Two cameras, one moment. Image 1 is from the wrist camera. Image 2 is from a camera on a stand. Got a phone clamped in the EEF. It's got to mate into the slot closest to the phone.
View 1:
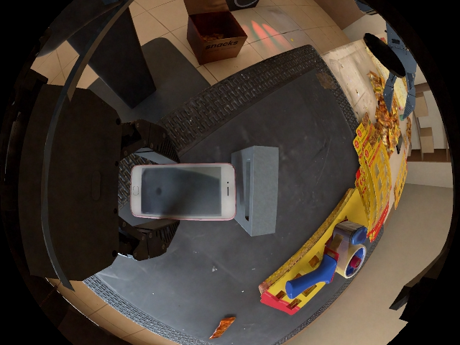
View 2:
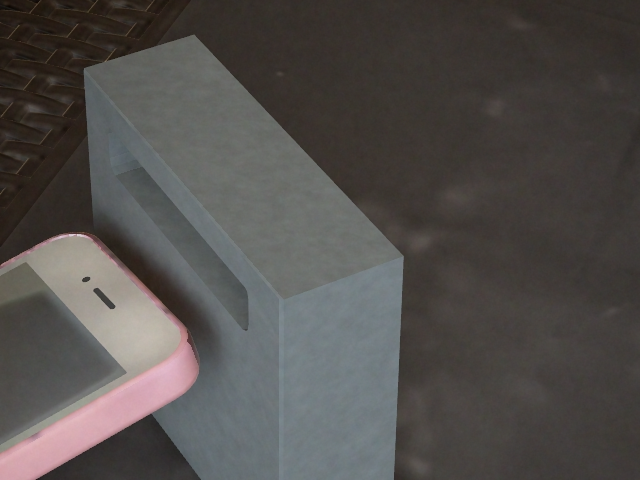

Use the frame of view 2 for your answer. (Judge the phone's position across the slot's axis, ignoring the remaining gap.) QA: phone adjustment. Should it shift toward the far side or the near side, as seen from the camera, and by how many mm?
Near side, 7.6 mm
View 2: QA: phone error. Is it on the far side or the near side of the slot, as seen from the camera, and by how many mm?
Far side, 7.6 mm
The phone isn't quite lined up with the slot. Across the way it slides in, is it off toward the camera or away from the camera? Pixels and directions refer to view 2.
away
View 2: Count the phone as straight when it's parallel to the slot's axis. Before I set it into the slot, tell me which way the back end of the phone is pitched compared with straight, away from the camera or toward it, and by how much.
Away from the camera by 7°
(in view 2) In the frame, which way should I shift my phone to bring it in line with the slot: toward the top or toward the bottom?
top
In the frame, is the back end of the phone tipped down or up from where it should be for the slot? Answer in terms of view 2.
down
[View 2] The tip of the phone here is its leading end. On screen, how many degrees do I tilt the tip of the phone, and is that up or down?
10°, down
